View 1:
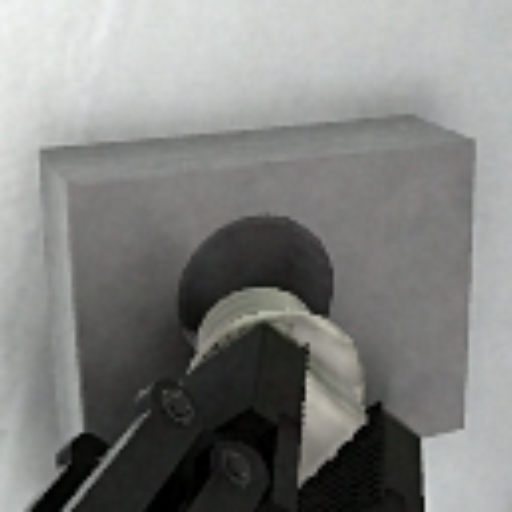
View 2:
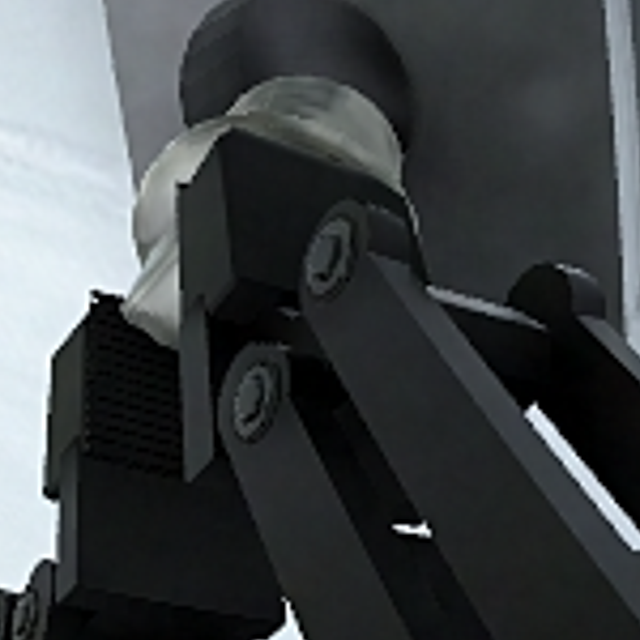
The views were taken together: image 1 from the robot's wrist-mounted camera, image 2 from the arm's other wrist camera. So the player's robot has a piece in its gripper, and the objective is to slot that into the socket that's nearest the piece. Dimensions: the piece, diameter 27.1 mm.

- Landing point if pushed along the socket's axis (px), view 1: (240,321)
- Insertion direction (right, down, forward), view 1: [-0.38, -0.13, 0.92]
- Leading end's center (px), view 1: (255,337)
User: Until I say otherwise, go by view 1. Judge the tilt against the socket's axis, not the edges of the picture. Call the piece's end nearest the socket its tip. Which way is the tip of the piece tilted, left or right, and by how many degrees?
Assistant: Right, 11 degrees
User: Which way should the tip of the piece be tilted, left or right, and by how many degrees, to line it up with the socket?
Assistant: Left, 11 degrees
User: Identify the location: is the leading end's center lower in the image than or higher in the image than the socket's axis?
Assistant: Lower
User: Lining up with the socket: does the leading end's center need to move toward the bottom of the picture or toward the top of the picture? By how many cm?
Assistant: 0.5 cm up
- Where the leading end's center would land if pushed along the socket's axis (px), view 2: (333,130)
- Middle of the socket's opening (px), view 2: (292,103)
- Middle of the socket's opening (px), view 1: (257,294)
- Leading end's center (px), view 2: (311,152)
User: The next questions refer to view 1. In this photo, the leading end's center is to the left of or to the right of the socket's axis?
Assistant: Left
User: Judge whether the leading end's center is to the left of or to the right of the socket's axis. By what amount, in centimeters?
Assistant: 0.3 cm left
